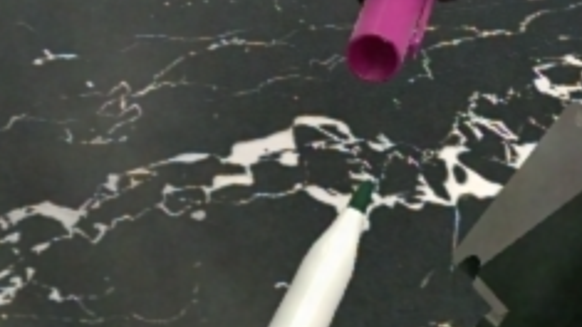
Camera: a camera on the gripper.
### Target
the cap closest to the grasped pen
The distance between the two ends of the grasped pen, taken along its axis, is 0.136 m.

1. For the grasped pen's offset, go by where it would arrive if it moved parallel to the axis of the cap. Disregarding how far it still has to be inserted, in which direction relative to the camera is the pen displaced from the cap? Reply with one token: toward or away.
away
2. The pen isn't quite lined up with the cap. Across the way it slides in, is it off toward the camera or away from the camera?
away
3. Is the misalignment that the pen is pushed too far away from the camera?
Yes
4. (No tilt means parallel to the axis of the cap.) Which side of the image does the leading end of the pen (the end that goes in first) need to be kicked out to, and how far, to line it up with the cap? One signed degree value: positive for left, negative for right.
7°
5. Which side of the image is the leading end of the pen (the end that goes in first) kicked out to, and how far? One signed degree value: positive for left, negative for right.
-7°
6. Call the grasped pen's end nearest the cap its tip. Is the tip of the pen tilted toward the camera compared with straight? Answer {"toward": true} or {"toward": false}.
{"toward": true}
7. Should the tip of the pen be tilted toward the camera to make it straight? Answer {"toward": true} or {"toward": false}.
{"toward": false}
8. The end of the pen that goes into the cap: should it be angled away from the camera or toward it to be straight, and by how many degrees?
Away from the camera, 28°
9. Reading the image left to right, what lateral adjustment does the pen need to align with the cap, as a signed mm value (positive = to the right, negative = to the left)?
-6.6 mm
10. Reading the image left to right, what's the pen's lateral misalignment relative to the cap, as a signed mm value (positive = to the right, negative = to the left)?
+6.6 mm
